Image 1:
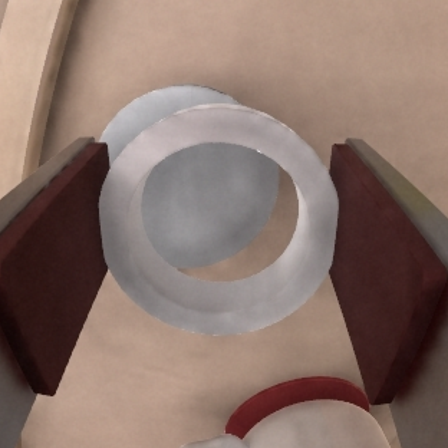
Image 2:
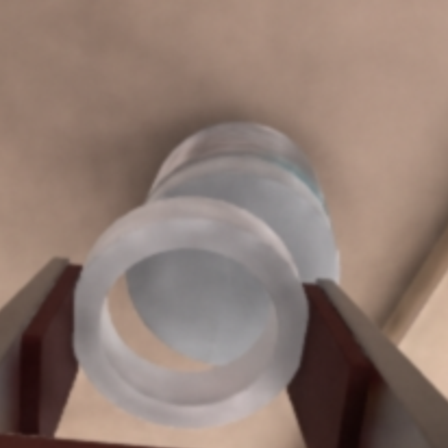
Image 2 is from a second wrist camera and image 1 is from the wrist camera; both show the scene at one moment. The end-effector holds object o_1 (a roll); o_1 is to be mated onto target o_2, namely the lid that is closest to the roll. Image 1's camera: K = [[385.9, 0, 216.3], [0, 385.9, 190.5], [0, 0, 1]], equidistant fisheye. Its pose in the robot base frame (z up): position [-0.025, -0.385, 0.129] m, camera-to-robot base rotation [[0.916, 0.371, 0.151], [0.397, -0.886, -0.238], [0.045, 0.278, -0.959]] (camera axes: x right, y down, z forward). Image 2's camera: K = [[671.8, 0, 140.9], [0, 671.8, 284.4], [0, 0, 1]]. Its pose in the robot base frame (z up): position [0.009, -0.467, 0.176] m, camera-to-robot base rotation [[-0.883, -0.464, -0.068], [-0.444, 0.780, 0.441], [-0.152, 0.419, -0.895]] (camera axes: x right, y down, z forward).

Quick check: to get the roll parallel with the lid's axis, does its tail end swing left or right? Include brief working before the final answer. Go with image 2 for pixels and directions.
Leading end at (188, 301)
10 mm back along its center line: (187, 324)
If it were straight, that would be at (183, 323)
The difference has a component of 4.1 px right
At about 5.22 px/mm, that's 4.1 / 5.22 = 0.8 mm
Its tail end leans asin(0.8 / 10) = 5° that way, so its leading end points left
=> Left
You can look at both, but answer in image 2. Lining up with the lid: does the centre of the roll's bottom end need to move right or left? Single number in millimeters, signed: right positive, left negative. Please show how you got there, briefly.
Leading end at (188, 301), lid at (229, 276)
Gap along the axis ≈ 17.6 mm
Pushed straight on, it lands at (195, 267)
Its miss has a component of 35.2 px left
Scale that way ≈ 4.4 px/mm
Offset = 35.2 / 4.4 = 8.0 mm
=> 8.0
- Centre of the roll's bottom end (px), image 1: (219, 211)
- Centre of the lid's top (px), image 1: (184, 183)
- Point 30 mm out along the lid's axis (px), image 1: (178, 227)
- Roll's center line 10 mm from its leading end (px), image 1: (218, 229)
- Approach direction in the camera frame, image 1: [-0.05, -0.28, 0.96]
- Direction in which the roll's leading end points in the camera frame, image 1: [0.03, -0.28, 0.96]
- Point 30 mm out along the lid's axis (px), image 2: (223, 341)
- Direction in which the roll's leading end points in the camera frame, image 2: [0.07, -0.43, 0.90]
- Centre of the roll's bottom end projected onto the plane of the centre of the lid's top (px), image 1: (216, 188)
